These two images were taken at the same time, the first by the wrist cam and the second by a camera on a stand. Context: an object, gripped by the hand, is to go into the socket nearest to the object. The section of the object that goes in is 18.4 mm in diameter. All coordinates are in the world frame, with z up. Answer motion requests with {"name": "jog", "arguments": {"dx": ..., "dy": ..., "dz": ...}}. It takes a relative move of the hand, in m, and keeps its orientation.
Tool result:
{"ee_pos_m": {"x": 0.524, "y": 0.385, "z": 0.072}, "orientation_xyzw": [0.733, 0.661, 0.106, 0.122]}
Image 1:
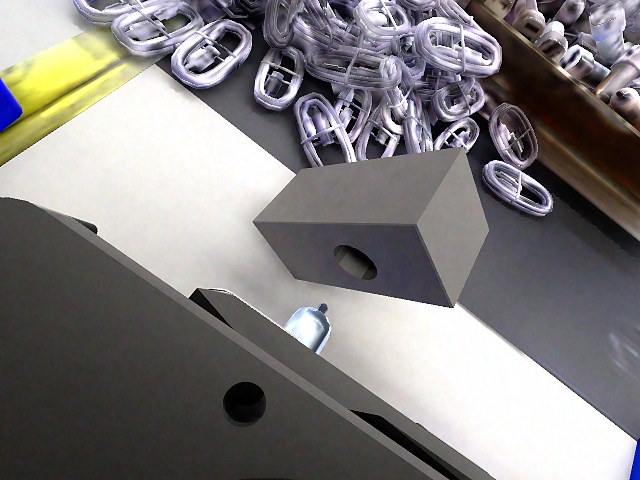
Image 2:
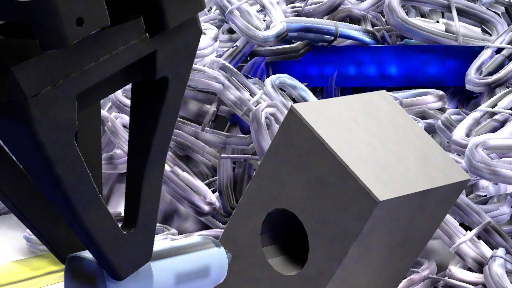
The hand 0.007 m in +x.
{"name": "jog", "arguments": {"dx": 0.007, "dy": 0.000, "dz": 0.000}}
